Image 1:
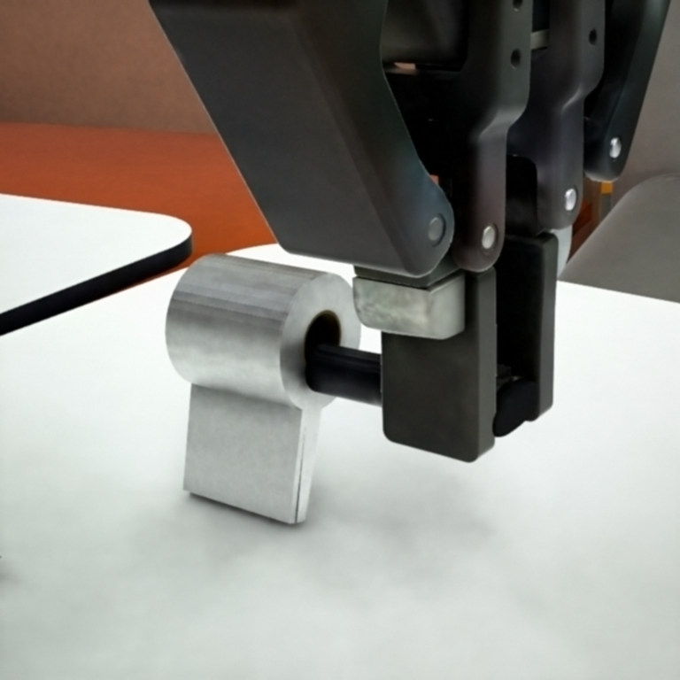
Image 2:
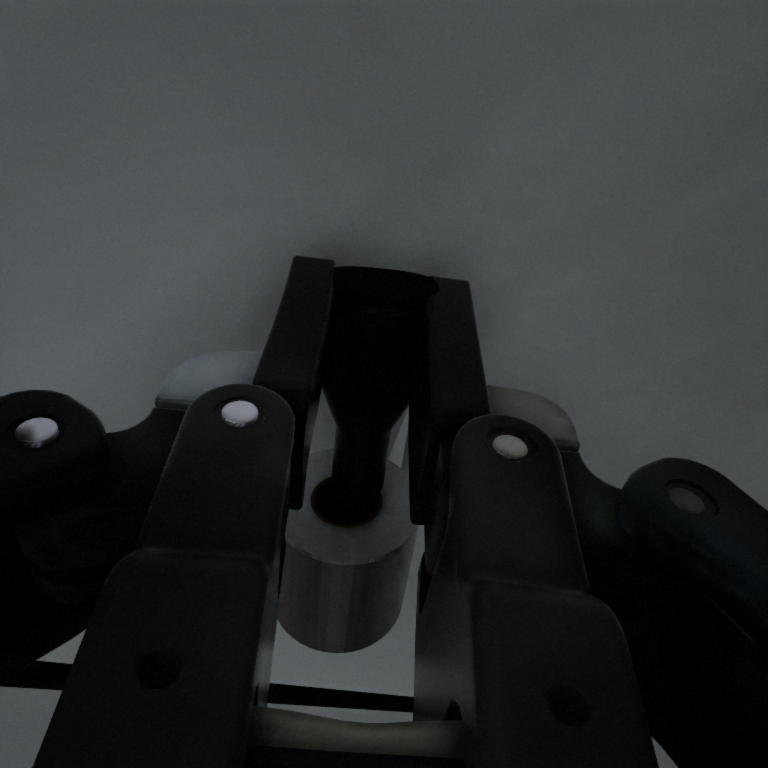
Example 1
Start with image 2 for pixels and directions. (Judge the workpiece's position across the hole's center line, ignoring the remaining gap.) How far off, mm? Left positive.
-1.8 mm
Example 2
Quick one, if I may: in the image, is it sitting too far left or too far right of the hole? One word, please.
right
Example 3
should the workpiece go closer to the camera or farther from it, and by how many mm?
closer to the camera, 4.9 mm
